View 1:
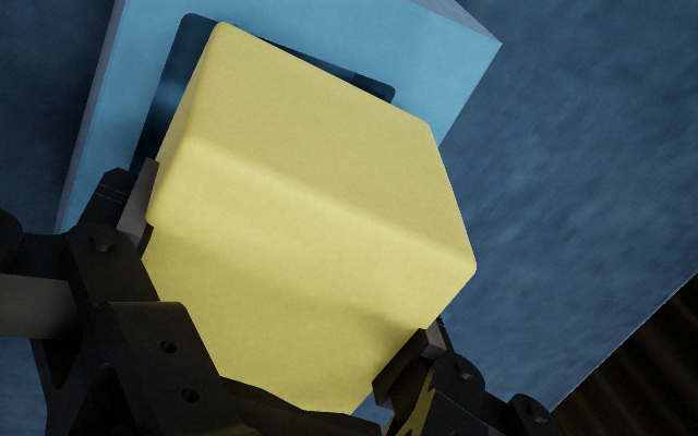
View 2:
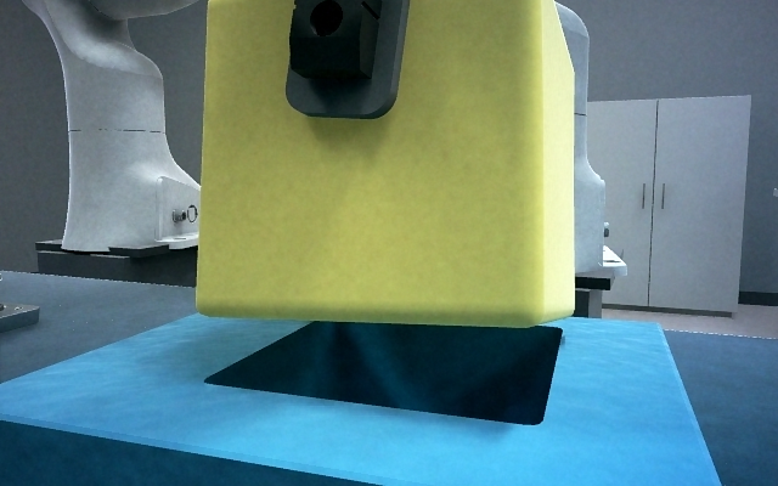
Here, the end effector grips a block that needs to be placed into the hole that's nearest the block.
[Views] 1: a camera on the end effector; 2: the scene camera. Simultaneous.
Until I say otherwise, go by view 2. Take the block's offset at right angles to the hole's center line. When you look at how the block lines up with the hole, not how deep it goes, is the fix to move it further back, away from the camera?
Yes
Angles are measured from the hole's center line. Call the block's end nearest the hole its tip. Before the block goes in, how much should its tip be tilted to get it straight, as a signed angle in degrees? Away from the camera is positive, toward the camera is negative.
+12.0°
